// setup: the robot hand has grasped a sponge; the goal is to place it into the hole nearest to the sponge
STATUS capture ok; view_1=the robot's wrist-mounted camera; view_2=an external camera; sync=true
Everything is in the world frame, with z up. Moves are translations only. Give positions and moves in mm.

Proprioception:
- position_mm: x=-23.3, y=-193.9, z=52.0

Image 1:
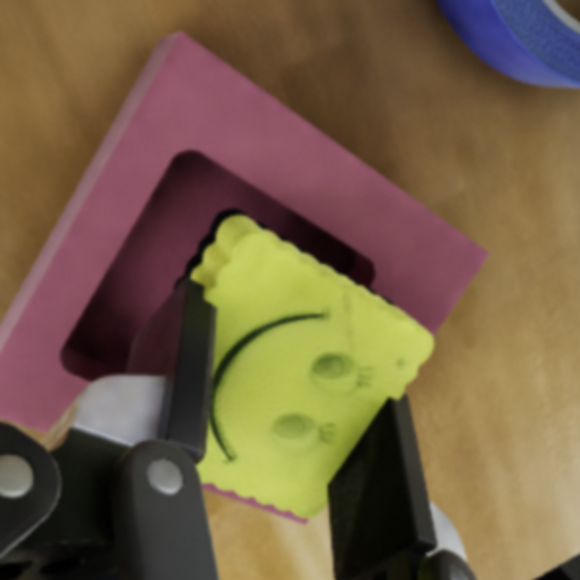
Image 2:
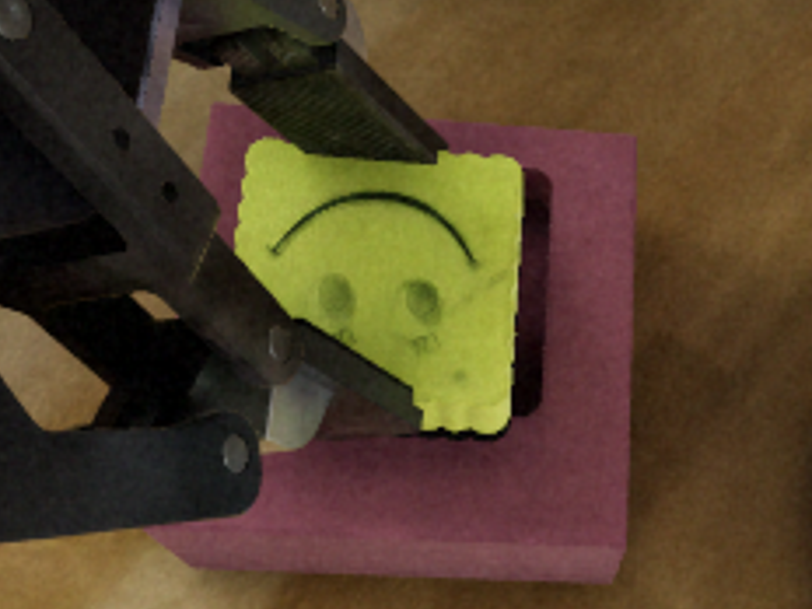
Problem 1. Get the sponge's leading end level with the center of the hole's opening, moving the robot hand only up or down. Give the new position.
x=-23.3, y=-193.9, z=47.5
